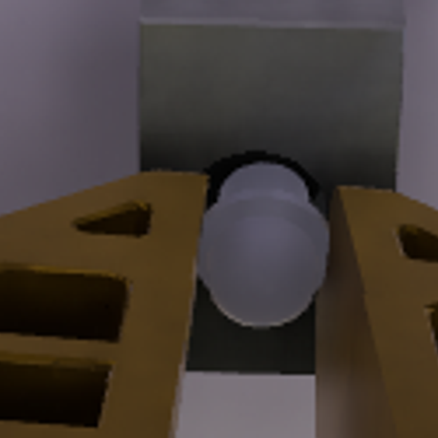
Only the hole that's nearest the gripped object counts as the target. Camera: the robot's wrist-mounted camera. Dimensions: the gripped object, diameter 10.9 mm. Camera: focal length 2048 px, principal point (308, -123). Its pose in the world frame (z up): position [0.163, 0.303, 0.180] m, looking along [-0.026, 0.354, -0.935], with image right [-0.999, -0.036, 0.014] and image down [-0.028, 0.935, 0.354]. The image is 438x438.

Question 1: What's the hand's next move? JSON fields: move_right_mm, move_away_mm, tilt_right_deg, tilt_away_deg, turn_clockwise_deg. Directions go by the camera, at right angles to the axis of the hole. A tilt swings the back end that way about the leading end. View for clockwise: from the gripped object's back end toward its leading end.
{"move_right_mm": -0.7, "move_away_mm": 1.7, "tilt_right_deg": 0, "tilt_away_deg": -6, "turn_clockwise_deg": 0}

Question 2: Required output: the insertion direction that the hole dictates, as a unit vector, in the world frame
[0.00, 0.00, -1.00]

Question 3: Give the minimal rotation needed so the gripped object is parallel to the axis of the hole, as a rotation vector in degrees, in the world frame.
[6, 0, 0]

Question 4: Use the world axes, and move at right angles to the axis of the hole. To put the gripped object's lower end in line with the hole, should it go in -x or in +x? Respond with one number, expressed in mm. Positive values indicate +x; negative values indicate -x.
0.7
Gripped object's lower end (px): (264, 200)
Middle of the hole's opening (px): (255, 214)
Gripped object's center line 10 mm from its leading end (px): (262, 276)
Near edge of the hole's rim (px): (256, 151)
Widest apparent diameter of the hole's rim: 143 px
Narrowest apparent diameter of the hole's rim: 124 px
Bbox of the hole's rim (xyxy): [184, 151, 326, 276]
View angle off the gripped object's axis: 36°
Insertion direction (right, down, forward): [-0.01, -0.35, 0.94]
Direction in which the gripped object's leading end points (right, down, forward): [-0.01, -0.45, 0.89]
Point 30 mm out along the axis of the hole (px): (251, 437)

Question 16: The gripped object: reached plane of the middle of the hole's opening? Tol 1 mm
Yes
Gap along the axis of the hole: 0.6 mm
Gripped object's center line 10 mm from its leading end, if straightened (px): (263, 265)
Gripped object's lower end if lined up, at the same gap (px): (255, 218)
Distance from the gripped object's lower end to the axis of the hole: 1.8 mm
